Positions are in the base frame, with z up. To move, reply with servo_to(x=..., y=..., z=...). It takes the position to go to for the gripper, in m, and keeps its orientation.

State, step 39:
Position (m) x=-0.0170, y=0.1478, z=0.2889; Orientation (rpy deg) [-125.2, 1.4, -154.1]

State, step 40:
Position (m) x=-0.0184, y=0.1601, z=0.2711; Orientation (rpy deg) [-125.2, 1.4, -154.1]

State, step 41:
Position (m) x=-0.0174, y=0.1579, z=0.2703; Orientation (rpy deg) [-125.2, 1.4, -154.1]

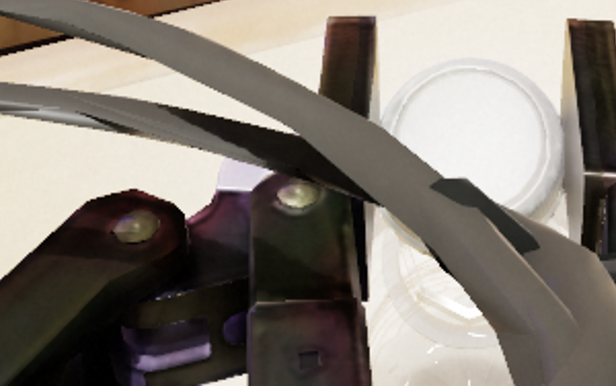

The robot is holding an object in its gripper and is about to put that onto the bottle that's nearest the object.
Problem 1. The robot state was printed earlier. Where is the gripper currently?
x=-0.0174, y=0.1579, z=0.2703

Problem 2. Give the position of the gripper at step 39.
x=-0.0170, y=0.1478, z=0.2889

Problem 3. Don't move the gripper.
servo_to(x=-0.0174, y=0.1579, z=0.2703)
